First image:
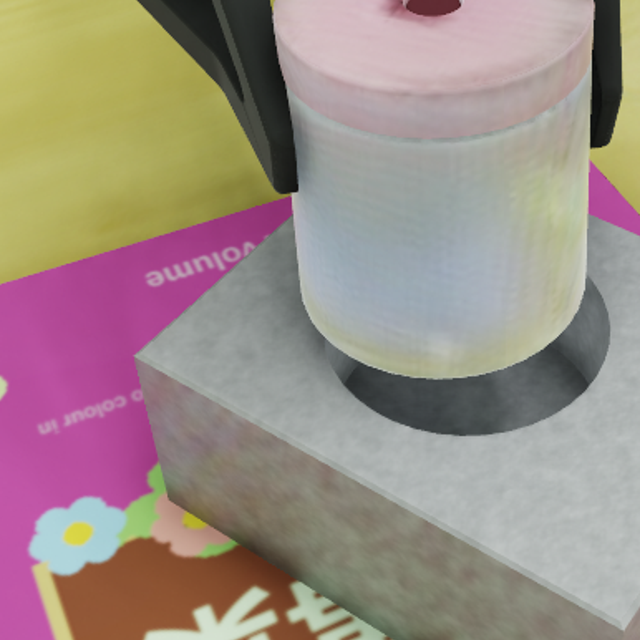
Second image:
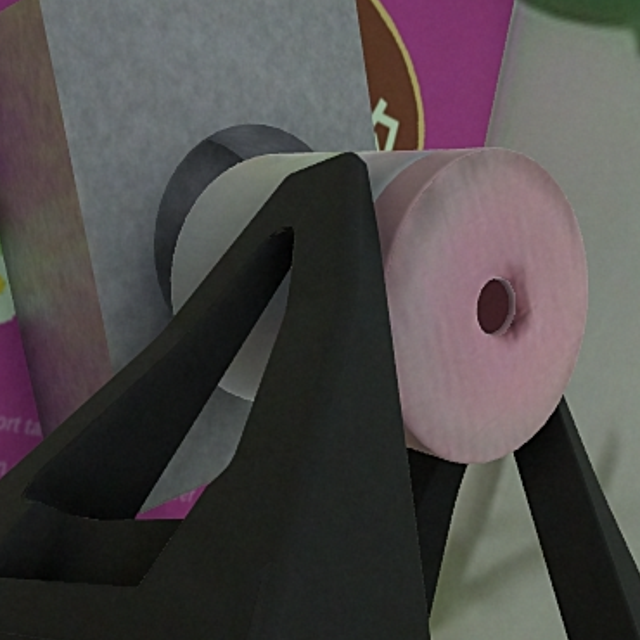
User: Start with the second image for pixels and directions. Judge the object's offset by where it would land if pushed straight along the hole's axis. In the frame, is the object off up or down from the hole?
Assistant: down
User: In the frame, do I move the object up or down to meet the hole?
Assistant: up
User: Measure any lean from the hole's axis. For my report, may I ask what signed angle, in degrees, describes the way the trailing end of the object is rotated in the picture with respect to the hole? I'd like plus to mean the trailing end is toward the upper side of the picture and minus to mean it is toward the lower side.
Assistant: -3°
